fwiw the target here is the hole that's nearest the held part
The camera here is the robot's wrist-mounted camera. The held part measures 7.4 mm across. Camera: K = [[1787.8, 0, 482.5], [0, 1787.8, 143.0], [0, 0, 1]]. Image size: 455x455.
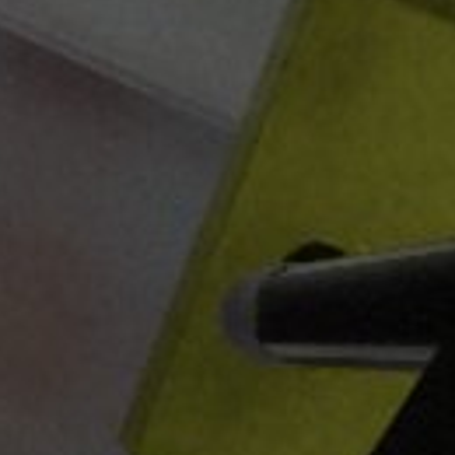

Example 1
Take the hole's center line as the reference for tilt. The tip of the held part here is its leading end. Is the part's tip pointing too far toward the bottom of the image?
Yes

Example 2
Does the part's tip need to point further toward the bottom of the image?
No

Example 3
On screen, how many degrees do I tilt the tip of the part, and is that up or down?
3°, up

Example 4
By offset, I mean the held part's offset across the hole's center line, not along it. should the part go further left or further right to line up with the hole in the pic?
further right

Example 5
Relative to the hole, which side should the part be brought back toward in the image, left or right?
Right

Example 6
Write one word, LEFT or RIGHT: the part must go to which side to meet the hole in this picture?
RIGHT

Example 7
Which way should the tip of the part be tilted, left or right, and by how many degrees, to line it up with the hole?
Right, 3 degrees

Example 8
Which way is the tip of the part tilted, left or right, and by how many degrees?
Left, 3 degrees

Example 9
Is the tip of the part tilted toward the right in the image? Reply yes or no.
no
